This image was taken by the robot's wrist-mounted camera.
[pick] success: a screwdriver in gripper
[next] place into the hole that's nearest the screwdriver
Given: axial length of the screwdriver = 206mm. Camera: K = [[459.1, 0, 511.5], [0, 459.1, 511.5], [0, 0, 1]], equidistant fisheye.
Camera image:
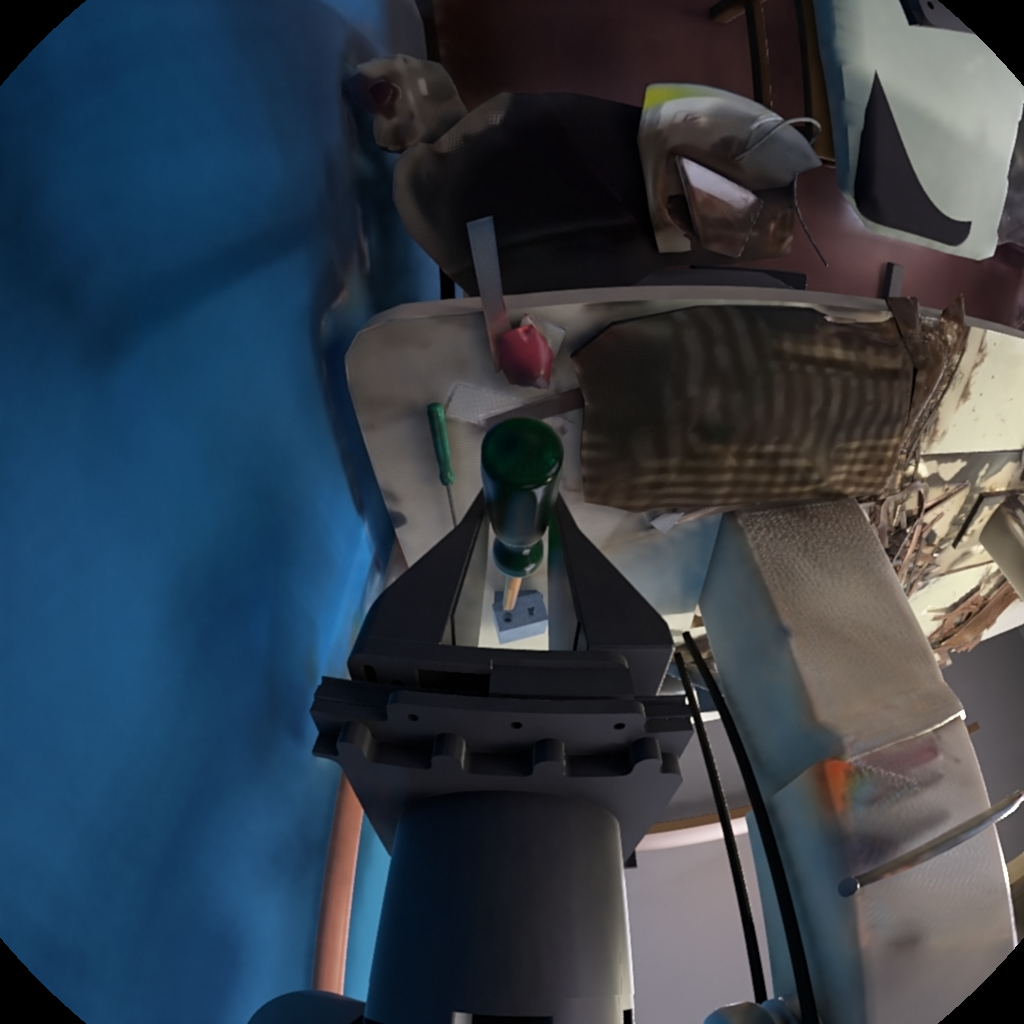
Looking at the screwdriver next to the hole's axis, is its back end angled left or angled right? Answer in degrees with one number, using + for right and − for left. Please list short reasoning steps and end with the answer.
Leading end at [507, 608]
50 mm back along its center line: [508, 590]
If it were straight, that would be at [508, 583]
The difference has a component of 0.3 px right
At about 1.75 px/mm, that's 0.3 / 1.75 = 0.2 mm
Its back end leans asin(0.2 / 50) = 0° that way
Answer: 0
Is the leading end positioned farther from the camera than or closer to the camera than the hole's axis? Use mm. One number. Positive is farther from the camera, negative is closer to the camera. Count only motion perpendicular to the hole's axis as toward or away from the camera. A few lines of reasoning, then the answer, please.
Leading end at [507, 608], hole at [507, 617]
Gap along the axis ≈ 1.2 mm
Pushed straight in, it lands at [507, 609]
Its miss has a component of 7.8 px farther from the camera
Scale that way ≈ 1.41 px/mm
Offset = 7.8 / 1.41 = 5.5 mm
Answer: 5.5
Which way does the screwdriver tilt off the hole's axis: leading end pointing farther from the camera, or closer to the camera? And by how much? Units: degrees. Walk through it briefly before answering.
If it were straight, the screwdriver would be seen about 17° from end-on
It's seen about 12° from end-on
Its back end leans 17 - 12 = 5° closer to the camera, so its leading end points farther from the camera
Answer: 5° farther
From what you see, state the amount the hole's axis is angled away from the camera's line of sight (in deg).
16
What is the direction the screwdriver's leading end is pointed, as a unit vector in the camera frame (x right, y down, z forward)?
[-0.02, 0.41, 0.91]
